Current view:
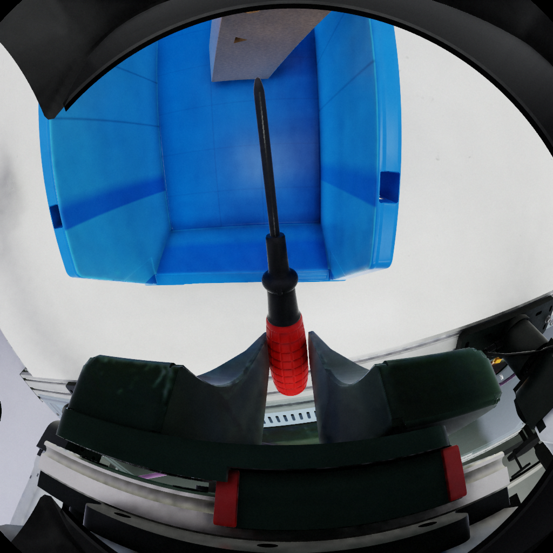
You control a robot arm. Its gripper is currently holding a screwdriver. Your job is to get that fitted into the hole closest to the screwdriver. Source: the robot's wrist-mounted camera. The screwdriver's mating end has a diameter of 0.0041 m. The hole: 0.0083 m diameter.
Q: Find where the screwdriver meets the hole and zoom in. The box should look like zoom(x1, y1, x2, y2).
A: zoom(160, 0, 330, 170)
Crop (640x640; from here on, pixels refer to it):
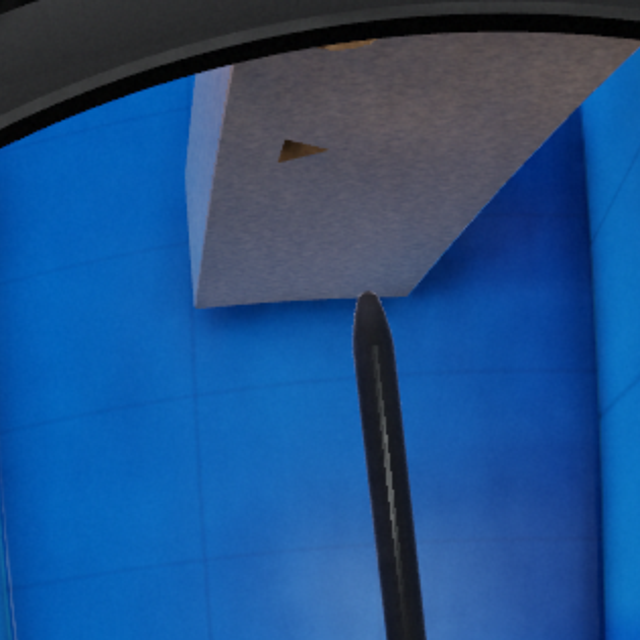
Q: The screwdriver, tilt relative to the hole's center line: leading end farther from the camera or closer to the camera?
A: closer
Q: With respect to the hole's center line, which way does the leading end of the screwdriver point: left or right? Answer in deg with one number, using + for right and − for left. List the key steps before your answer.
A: Leading end at (367, 292)
30 mm back along its center line: (398, 571)
If it were straight, that would be at (392, 571)
The difference has a component of 6.2 px right
At about 10.02 px/mm, that's 6.2 / 10.02 = 0.6 mm
Its tail end leans asin(0.6 / 30) = 1° that way, so its leading end points left
So: -1
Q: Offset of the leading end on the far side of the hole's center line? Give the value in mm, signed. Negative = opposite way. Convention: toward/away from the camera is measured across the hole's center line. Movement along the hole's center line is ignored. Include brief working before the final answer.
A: Leading end at (367, 292), hole at (342, 30)
Gap along the axis ≈ 29.5 mm
Pushed straight in, it lands at (345, 60)
Its miss has a component of 29.9 px farther from the camera
Scale that way ≈ 4.58 px/mm
Offset = 29.9 / 4.58 = 6.5 mm
So: 6.5
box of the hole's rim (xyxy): [299, 9, 385, 50]
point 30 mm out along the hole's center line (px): (365, 276)
